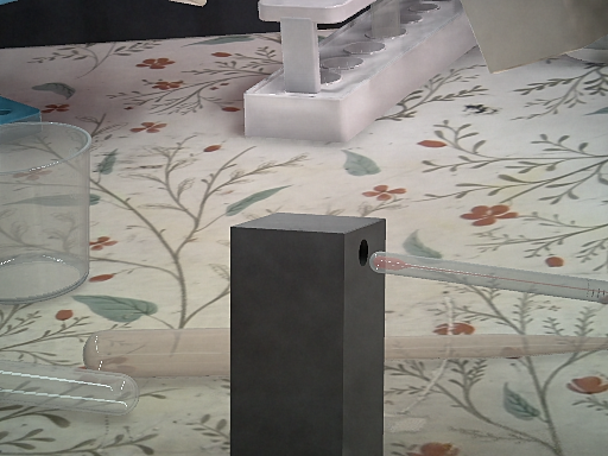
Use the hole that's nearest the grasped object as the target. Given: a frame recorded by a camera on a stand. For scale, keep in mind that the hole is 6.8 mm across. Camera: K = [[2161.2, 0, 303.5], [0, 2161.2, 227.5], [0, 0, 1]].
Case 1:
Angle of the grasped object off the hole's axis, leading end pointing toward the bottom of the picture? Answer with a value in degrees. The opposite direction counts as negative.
-4
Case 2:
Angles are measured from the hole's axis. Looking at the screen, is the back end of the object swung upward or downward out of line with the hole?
downward
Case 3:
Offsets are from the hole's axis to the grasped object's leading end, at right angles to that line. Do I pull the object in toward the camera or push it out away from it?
Push it out away from the camera, 4.7 mm.
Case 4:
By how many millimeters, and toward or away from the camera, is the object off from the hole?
4.7 mm toward the camera.
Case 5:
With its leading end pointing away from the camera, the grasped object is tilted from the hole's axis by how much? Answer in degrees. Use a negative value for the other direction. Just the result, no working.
-2
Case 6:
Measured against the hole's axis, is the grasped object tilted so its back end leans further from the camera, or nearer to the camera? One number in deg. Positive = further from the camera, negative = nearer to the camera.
2
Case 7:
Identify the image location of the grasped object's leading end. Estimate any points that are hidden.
(370, 260)
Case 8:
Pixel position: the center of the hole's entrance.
(363, 252)
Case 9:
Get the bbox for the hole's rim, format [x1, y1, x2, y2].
[358, 238, 368, 266]
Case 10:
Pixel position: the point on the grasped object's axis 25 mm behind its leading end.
(468, 273)
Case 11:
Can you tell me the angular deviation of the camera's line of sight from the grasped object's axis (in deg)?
73
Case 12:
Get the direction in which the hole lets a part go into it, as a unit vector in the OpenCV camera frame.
[-0.93, -0.05, 0.36]
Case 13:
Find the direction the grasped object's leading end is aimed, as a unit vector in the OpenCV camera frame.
[-0.94, -0.12, 0.32]
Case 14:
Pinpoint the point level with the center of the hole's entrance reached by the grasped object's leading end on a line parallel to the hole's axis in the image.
(356, 259)
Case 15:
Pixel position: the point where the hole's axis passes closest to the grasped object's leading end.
(376, 253)
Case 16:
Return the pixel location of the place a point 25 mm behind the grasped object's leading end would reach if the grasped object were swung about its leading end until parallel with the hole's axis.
(467, 266)
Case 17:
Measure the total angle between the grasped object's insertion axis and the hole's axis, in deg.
4
